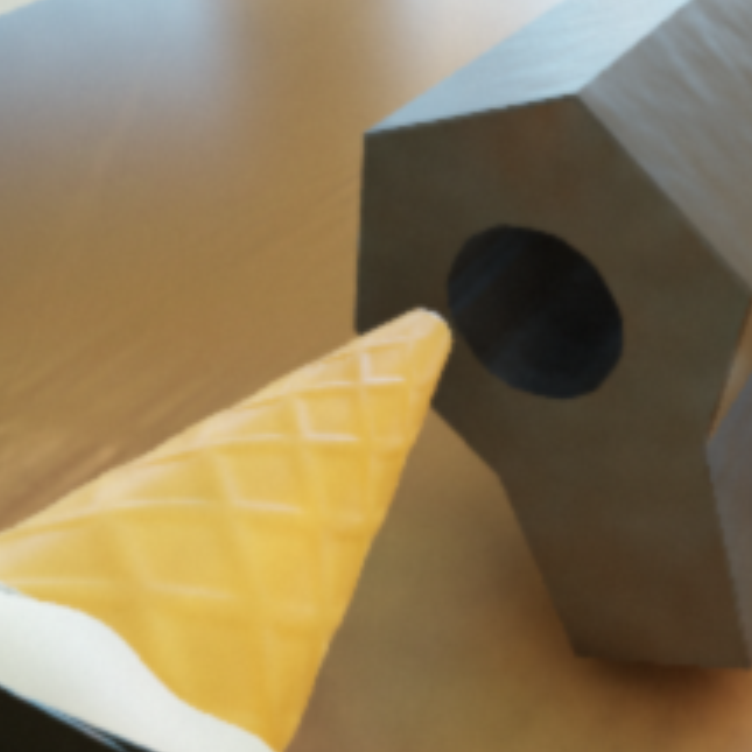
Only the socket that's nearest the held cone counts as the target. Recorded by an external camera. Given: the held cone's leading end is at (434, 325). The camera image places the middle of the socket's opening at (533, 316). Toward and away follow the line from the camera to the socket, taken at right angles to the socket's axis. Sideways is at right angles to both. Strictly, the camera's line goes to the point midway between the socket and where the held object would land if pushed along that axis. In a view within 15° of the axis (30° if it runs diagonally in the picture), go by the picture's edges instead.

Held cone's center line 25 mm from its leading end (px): (298, 476)
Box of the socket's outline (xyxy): [447, 225, 623, 399]
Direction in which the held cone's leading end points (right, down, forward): [0.37, -0.62, 0.69]
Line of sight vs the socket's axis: 40.7°
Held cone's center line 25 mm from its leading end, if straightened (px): (291, 462)
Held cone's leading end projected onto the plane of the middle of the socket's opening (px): (516, 246)
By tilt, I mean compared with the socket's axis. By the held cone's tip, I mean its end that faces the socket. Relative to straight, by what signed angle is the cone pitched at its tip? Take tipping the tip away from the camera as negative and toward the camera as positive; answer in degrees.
+2.0°
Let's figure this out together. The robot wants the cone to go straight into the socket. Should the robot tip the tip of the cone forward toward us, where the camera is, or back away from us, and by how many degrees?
Back away from us, 2.0 degrees.
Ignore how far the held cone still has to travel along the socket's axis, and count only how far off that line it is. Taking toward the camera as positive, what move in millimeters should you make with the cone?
-5.6 mm
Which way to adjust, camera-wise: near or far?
Far.
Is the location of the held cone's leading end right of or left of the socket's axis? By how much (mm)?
7.0 mm left
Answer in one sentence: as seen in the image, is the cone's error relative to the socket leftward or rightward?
Its error is leftward.
